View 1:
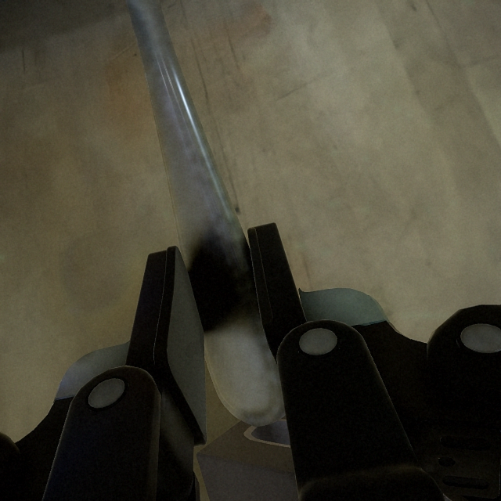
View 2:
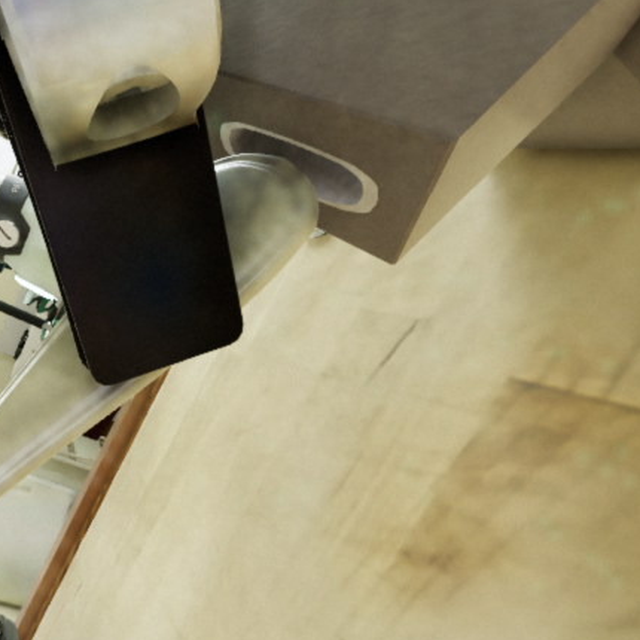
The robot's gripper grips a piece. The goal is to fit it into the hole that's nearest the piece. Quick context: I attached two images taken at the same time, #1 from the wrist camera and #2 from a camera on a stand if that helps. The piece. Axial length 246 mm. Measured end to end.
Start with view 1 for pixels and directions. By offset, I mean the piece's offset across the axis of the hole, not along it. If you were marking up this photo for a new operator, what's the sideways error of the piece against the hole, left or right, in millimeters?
Left, 7.4 mm

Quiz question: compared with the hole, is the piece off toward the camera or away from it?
Toward it

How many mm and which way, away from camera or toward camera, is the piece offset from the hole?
1.9 mm toward the camera.
